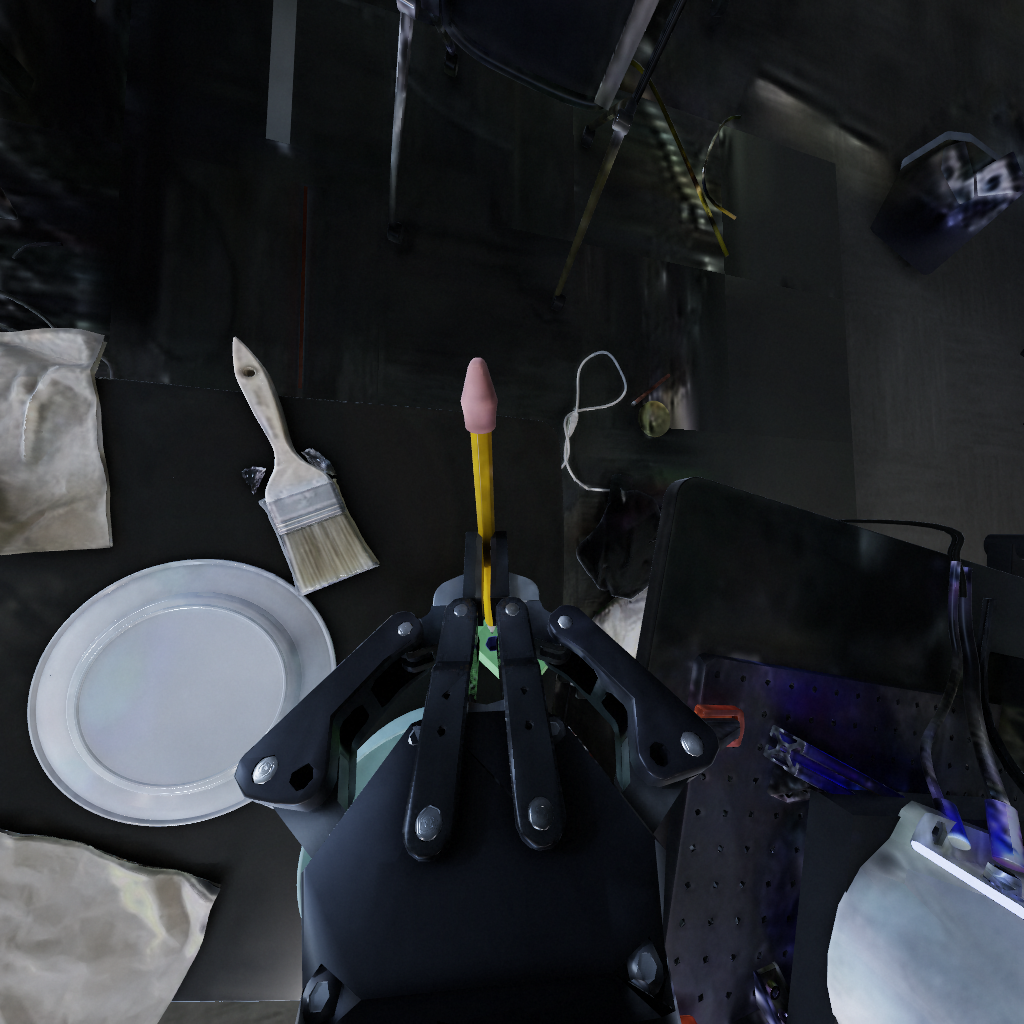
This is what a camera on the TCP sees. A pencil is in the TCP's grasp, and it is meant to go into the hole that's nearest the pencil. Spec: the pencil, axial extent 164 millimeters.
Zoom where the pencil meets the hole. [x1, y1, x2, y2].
[450, 590, 550, 690]
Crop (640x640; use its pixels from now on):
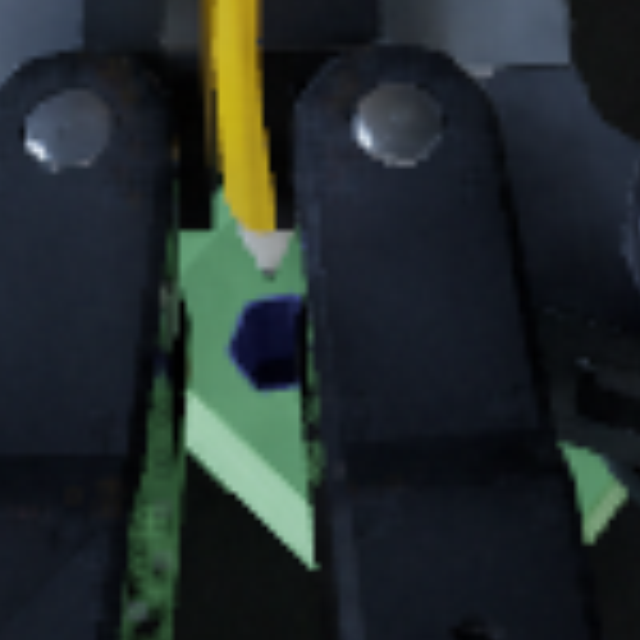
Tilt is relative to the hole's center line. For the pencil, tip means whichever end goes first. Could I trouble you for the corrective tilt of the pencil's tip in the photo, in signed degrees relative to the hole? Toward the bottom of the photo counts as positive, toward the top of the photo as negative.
-14°
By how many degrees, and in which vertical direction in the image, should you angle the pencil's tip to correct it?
14° up
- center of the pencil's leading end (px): [270, 277]
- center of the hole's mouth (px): [277, 342]
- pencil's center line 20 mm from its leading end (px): [264, 163]
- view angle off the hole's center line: 15°
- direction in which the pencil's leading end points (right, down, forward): [-0.01, 0.75, 0.66]
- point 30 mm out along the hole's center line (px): [268, 258]
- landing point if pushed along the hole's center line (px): [277, 341]
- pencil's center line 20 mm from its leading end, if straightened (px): [263, 213]
